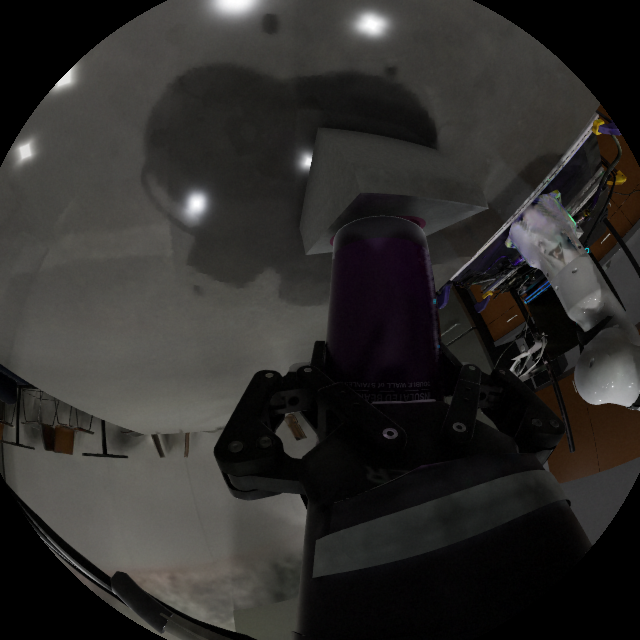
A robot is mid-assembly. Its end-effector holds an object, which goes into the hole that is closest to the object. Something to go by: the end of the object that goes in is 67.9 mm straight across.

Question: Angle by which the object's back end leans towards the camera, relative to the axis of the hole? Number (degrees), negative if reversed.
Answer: 16.2

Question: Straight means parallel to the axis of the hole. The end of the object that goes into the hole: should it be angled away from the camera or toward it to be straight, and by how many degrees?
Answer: Toward the camera, 16.2°

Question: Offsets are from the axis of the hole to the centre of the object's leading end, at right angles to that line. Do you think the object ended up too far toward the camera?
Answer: Yes

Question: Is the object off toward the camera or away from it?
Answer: toward
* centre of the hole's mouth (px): x=378, y=234
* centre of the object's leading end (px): x=379, y=240
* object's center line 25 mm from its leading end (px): x=381, y=272
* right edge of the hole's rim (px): x=420, y=225
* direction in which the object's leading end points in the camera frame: [0.04, -0.98, 0.19]
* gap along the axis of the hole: 10.5 mm
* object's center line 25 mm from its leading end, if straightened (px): x=387, y=274
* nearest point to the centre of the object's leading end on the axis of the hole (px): x=381, y=246
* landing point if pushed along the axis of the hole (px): x=376, y=227
